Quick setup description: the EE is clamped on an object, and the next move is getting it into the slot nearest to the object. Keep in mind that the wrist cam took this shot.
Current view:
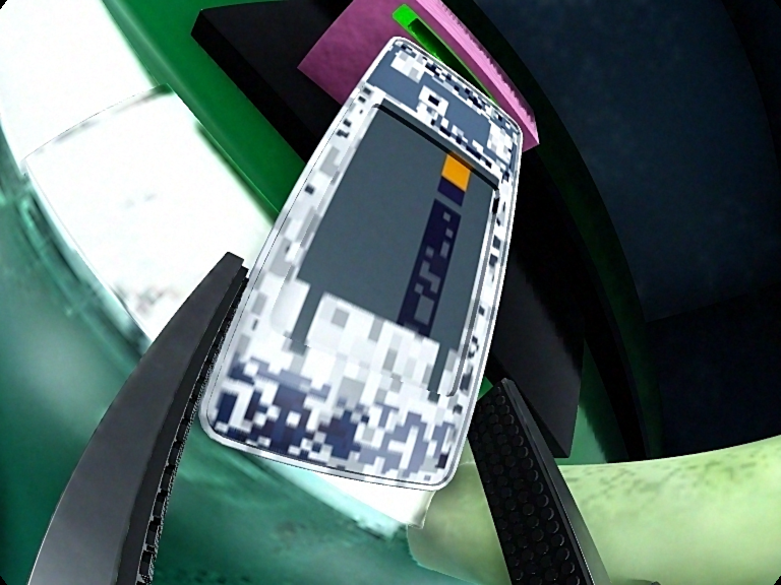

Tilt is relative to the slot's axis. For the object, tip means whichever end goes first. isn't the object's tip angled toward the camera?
yes
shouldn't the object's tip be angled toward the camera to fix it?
no
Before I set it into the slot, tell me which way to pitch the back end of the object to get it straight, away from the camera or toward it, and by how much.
Toward the camera by 14°
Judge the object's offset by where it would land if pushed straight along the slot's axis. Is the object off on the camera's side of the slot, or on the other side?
the camera's side
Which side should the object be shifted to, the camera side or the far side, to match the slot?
The far side, 2 mm.
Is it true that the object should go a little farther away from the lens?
Yes
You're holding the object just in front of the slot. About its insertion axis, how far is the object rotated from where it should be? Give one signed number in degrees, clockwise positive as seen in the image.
-10°
